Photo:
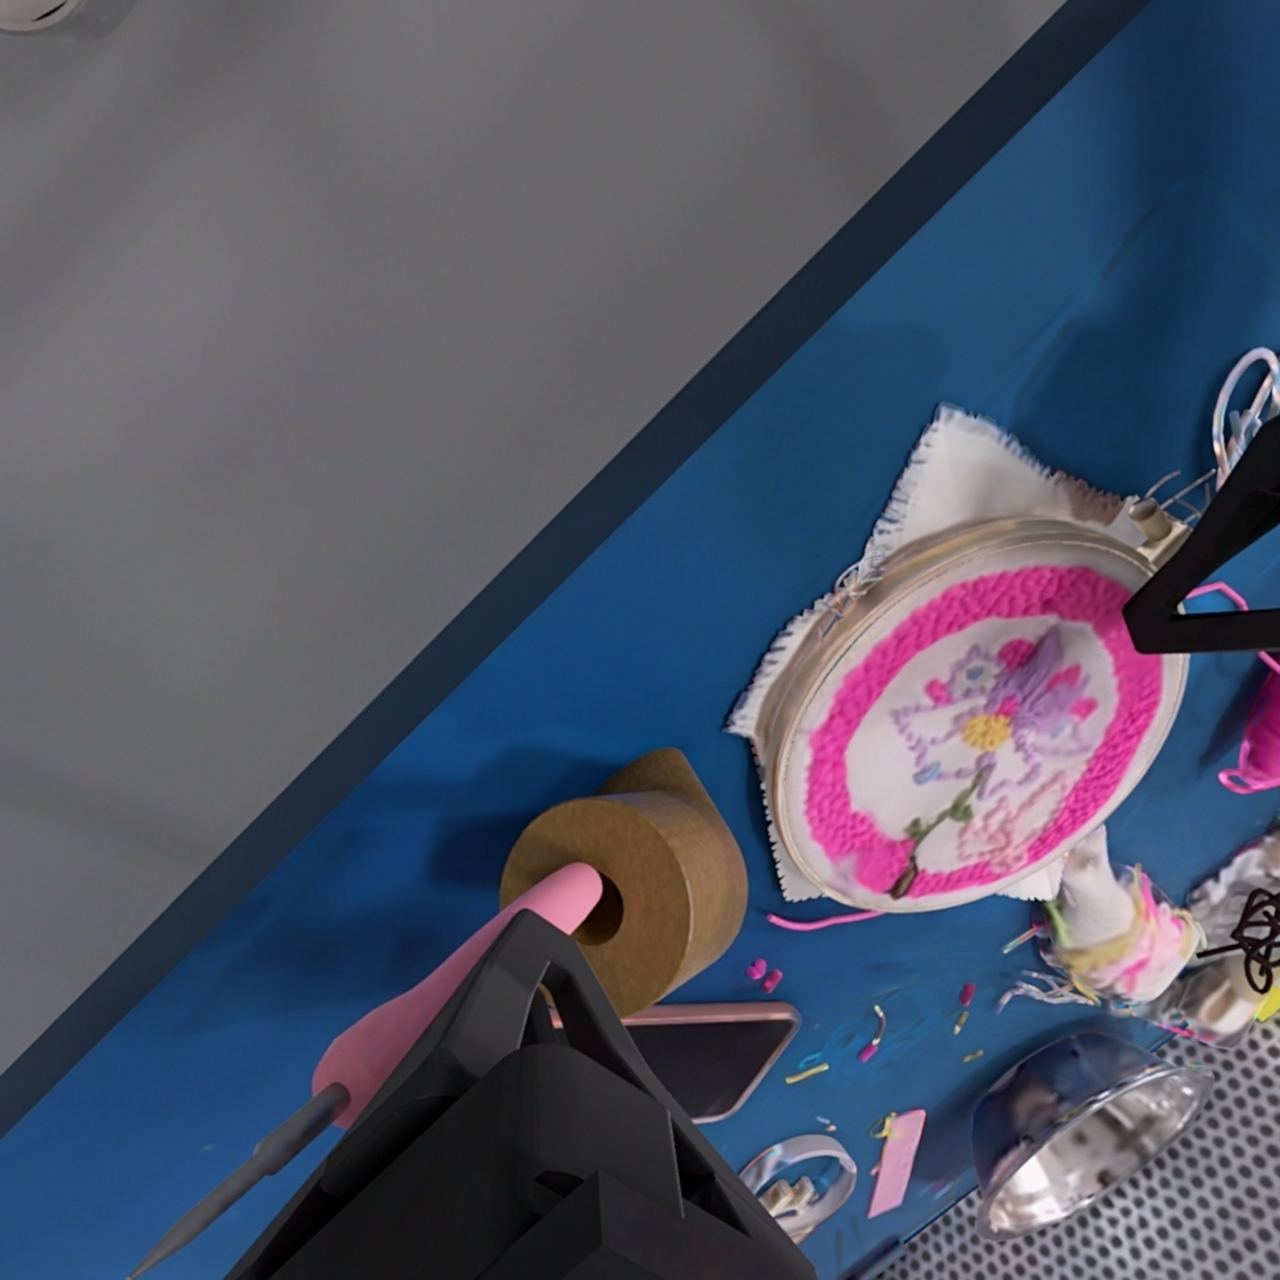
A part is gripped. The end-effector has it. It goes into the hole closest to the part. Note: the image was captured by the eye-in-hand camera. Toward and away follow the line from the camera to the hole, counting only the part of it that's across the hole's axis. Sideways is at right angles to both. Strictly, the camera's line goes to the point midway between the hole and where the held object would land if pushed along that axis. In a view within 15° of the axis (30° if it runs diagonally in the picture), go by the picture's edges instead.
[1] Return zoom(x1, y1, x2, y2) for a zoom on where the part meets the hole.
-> zoom(450, 830, 670, 1050)
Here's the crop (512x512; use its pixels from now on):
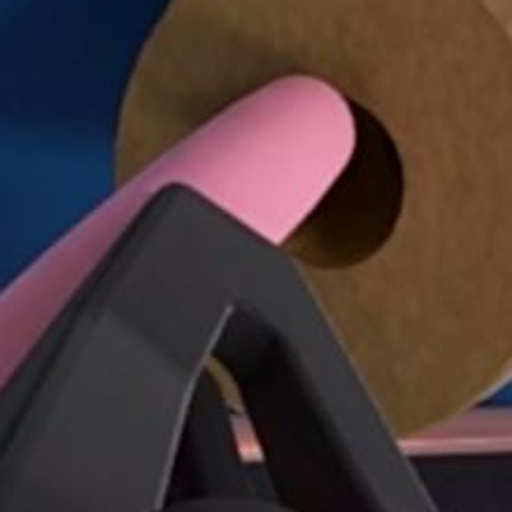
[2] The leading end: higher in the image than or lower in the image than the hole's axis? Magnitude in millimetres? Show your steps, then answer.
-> Leading end at (306, 126), hole at (326, 180)
Gap along the axis ≈ 3.2 mm
Pushed straight in, it lands at (319, 122)
Its miss has a component of 58.0 px up in the image
Scale that way ≈ 9.49 px/mm
Offset = 58.0 / 9.49 = 6.1 mm
Final answer: 6.1 mm higher
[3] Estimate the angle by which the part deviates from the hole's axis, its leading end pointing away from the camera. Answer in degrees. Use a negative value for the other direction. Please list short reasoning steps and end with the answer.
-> Leading end at (306, 126)
20 mm back along its center line: (238, 185)
If it were straight, that would be at (213, 154)
The difference has a component of 13.3 px closer to the camera
At about 8.9 px/mm, that's 13.3 / 8.9 = 1.5 mm
Its rear end leans asin(1.5 / 20) = 4° that way, so its leading end points farther from the camera
Final answer: 4
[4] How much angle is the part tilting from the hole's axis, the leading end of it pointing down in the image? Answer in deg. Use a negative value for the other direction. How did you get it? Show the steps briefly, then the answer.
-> Leading end at (306, 126)
20 mm back along its center line: (238, 185)
If it were straight, that would be at (213, 154)
The difference has a component of 37.8 px down in the image
At about 10.5 px/mm, that's 37.8 / 10.5 = 3.6 mm
Its rear end leans asin(3.6 / 20) = 10° that way, so its leading end points up in the image
Final answer: -10
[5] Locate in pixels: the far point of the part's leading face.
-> (259, 142)
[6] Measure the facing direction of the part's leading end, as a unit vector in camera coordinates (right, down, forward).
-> [0.27, -0.02, 0.96]
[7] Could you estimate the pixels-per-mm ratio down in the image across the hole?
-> 9.5
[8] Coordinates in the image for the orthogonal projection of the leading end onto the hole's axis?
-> (313, 185)
